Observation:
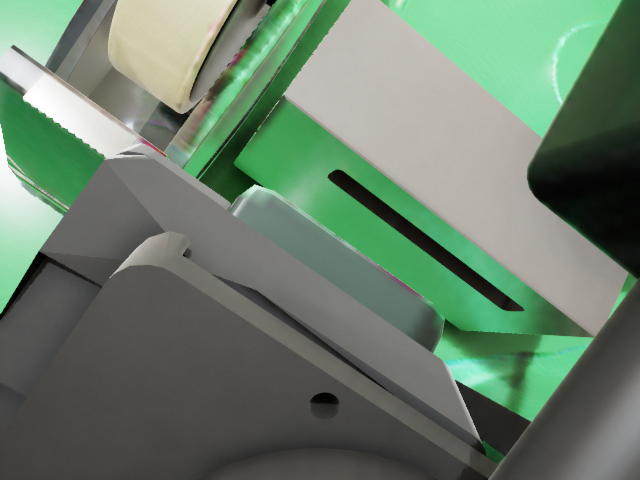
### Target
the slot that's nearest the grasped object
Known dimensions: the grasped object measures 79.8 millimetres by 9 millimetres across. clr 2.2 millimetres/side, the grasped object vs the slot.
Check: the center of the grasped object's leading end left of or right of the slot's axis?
left

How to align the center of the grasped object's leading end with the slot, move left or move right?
right

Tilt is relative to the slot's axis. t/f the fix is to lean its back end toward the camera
false

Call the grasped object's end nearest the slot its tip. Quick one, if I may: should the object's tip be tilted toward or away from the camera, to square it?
Toward

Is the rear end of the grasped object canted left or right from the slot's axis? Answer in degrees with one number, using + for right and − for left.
1

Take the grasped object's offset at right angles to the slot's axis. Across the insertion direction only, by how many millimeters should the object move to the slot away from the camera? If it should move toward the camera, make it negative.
+11.8 mm

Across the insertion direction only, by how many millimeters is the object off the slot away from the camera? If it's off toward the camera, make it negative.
-11.8 mm

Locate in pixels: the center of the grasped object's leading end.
[353, 250]

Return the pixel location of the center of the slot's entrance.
[427, 244]

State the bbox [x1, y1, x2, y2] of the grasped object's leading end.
[257, 180, 446, 311]

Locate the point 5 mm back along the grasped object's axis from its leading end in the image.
[345, 263]

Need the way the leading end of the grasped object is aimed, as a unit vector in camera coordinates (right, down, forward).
[0.50, -0.81, 0.30]

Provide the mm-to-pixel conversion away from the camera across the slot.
1.0

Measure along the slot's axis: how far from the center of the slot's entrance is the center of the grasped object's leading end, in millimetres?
18.9 mm

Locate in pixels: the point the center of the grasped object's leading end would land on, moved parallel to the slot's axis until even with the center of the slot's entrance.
[381, 203]
